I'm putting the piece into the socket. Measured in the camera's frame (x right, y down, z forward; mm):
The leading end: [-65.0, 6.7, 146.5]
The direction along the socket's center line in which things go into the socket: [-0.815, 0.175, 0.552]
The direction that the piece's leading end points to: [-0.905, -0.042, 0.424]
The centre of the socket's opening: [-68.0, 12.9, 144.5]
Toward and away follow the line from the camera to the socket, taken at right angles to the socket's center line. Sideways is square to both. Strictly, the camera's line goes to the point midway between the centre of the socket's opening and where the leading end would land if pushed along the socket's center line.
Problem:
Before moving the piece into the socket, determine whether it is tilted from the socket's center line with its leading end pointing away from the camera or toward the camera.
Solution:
Toward

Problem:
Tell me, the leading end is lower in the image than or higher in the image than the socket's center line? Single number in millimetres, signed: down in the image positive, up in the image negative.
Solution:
-5.2

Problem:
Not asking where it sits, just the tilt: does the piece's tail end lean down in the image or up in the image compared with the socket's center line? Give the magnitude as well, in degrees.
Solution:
Down, 14 degrees

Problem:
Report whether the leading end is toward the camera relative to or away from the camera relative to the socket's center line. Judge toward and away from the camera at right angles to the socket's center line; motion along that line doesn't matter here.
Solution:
Away
